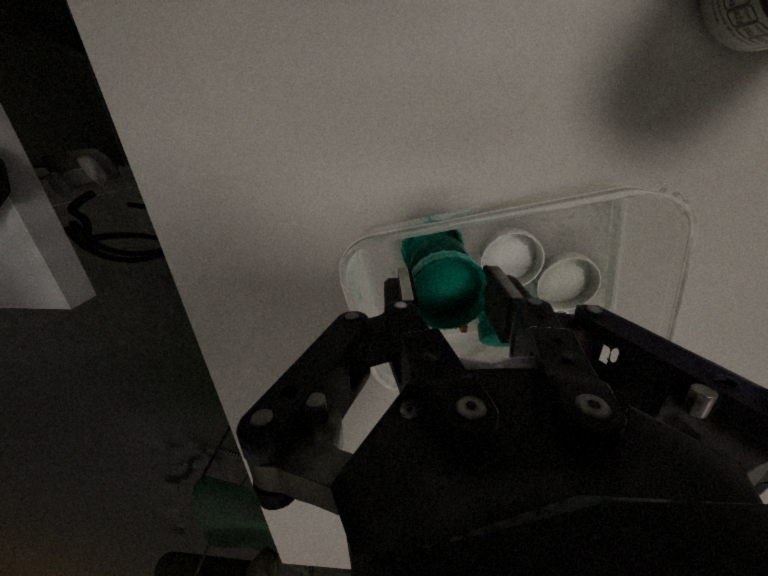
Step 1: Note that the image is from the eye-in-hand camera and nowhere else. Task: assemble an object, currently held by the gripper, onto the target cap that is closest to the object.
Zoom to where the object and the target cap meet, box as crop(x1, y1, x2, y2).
crop(360, 170, 550, 360)
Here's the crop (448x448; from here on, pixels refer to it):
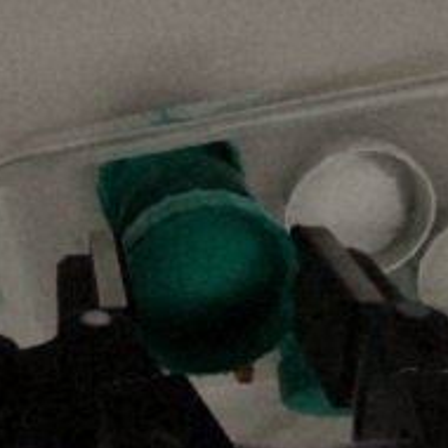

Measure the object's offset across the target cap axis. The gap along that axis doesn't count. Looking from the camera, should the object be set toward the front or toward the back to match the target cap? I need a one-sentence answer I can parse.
It should be set toward the back.

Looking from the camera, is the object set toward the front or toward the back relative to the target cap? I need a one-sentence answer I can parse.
It is set toward the front.

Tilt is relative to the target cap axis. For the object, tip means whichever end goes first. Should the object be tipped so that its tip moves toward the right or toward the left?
Its tip should move toward the right.

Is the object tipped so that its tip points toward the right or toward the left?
Its tip points toward the left.

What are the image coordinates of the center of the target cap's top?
[189, 235]

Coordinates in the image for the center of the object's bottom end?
[199, 271]

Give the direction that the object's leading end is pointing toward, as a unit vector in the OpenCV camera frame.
[0.00, -0.45, 0.89]

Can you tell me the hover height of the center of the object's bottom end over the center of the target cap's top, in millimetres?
34.1

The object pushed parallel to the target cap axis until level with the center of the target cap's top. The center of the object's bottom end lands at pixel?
[188, 210]

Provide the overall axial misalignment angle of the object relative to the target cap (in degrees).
5
